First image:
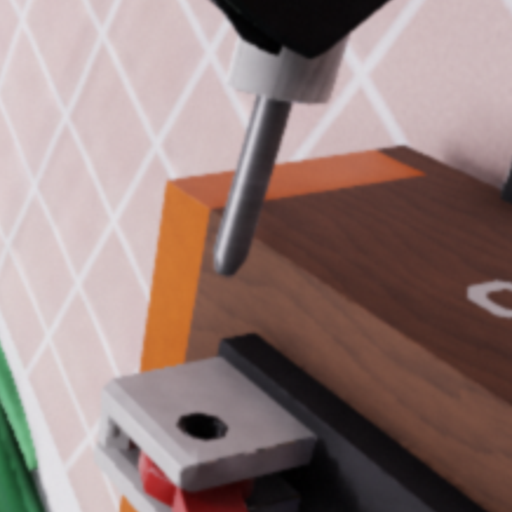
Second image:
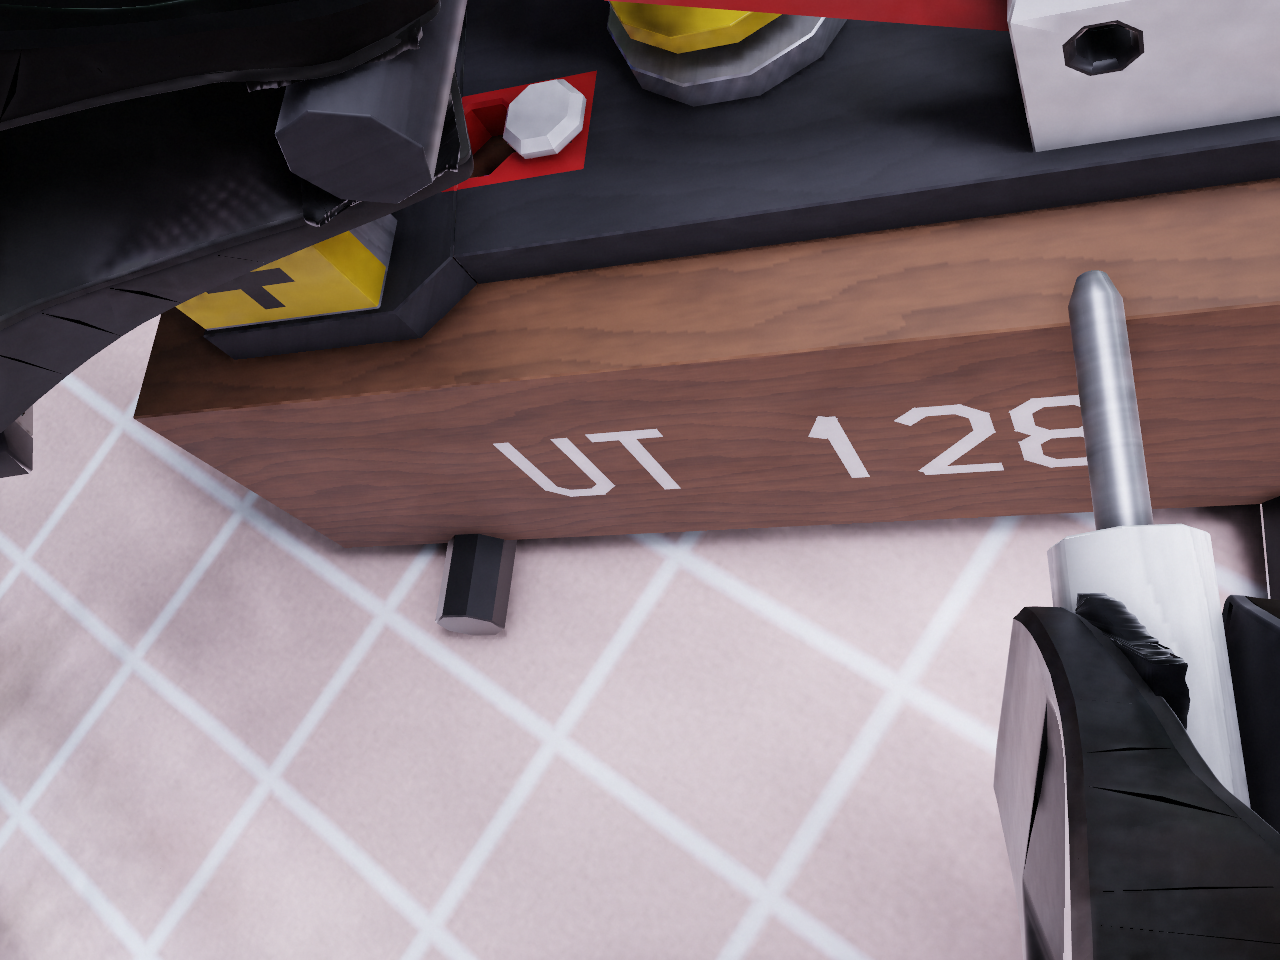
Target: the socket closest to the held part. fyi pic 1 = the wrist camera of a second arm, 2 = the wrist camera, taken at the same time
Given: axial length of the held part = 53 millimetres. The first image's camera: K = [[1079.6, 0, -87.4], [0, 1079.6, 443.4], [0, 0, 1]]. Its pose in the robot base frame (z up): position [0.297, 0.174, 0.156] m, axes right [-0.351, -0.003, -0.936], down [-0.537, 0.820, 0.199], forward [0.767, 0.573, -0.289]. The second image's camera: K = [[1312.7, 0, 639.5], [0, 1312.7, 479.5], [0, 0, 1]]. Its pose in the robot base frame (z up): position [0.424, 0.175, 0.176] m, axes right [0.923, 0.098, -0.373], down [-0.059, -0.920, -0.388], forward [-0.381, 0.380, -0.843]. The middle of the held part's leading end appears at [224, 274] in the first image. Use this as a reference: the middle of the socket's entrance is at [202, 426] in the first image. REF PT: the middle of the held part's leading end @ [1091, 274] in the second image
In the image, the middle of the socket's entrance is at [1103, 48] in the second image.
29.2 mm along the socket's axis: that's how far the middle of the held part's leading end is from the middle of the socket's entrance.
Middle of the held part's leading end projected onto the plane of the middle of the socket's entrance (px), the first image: [194, 436]

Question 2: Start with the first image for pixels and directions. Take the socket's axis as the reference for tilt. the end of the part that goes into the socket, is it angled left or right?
left

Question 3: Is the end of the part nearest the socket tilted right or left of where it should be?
left
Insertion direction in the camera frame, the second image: [0.10, -0.92, 0.38]
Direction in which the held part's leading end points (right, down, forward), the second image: [-0.03, -0.97, 0.25]
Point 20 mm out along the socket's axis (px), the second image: [1110, 207]

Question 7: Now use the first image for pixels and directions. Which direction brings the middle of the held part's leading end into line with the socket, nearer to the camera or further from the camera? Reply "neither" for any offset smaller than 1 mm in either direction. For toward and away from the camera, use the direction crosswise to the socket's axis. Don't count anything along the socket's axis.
Further

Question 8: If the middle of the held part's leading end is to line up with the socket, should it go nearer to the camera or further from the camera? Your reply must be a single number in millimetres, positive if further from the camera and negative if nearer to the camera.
3.2
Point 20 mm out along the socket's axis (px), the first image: [222, 320]
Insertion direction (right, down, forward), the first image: [0.00, 0.82, 0.57]

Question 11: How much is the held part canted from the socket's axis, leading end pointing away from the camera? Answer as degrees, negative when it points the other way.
-9

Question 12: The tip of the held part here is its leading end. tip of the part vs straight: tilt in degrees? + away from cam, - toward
-9°
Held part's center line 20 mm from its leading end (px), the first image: [263, 138]
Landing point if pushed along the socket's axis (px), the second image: [1082, 34]
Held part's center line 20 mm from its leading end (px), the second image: [1117, 475]
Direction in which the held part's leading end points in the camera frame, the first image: [-0.14, 0.88, 0.46]

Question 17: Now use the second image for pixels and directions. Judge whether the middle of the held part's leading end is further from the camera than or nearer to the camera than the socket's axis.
Nearer

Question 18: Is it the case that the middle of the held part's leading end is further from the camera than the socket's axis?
No

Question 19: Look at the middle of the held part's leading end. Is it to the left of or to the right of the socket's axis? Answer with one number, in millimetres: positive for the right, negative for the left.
-2.0

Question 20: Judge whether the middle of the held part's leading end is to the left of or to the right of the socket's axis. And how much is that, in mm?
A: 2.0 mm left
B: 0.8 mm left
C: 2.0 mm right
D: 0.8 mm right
A
